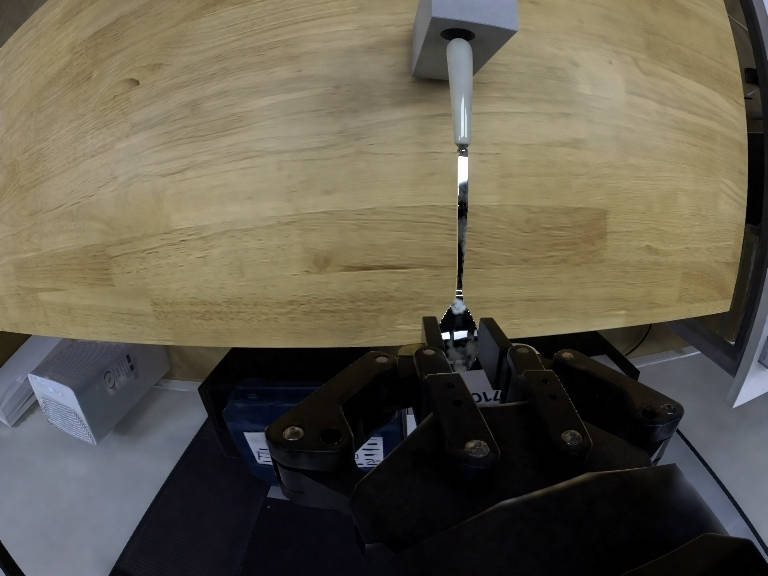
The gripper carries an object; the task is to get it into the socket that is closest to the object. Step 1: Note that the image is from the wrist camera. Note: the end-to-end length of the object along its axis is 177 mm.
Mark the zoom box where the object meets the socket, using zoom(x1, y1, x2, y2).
zoom(410, 10, 540, 140)
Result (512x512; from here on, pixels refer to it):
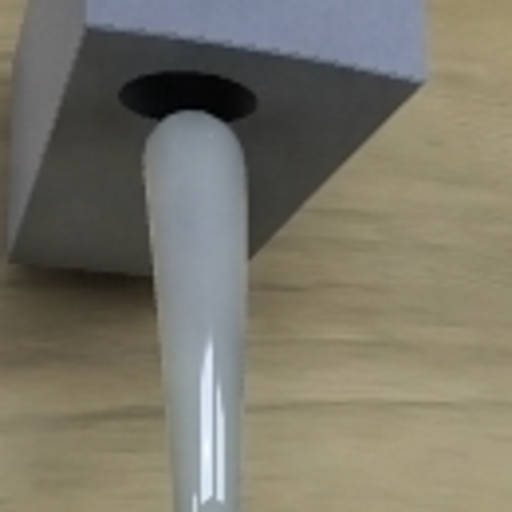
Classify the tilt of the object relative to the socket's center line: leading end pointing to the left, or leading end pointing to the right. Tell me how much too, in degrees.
Left, 3 deg
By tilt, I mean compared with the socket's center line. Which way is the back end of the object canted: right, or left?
It's canted right.
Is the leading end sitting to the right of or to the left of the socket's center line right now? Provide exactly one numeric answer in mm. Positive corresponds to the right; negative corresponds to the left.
0
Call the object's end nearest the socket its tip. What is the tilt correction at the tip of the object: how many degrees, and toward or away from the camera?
6° toward the camera
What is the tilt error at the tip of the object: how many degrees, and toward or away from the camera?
6° away from the camera
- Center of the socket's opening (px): [188, 99]
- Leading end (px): [191, 115]
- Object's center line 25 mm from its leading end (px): [200, 273]
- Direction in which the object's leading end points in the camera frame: [0.01, -0.98, -0.22]
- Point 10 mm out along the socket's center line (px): [188, 161]
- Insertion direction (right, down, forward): [0.04, -0.95, -0.32]
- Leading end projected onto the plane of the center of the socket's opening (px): [191, 94]
